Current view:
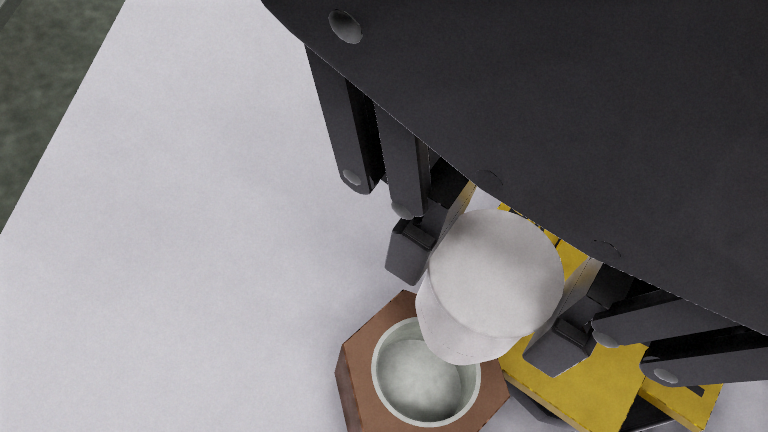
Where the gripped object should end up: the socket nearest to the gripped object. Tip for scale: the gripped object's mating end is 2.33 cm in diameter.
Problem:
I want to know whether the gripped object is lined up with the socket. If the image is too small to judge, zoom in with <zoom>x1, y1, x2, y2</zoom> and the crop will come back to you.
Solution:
<zoom>310, 192, 550, 432</zoom>
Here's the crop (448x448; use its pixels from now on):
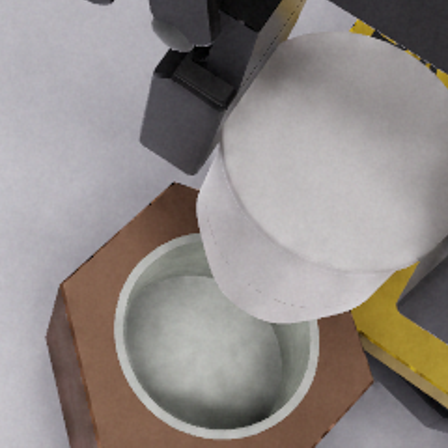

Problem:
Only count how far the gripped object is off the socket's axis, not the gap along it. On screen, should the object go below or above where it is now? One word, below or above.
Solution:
below

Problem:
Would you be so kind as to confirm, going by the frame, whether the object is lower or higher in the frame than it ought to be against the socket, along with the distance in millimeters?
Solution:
Higher, 8 mm
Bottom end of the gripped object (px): (292, 228)
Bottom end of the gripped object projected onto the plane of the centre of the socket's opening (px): (261, 269)
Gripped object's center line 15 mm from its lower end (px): (322, 184)
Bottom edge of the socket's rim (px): (220, 430)

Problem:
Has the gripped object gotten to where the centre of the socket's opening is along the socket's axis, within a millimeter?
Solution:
No
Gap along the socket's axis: 16 mm

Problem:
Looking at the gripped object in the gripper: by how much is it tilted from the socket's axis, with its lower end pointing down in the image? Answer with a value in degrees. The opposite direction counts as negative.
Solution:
-1
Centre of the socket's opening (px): (217, 331)

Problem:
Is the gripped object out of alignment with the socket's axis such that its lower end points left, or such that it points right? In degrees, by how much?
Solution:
1 degree right
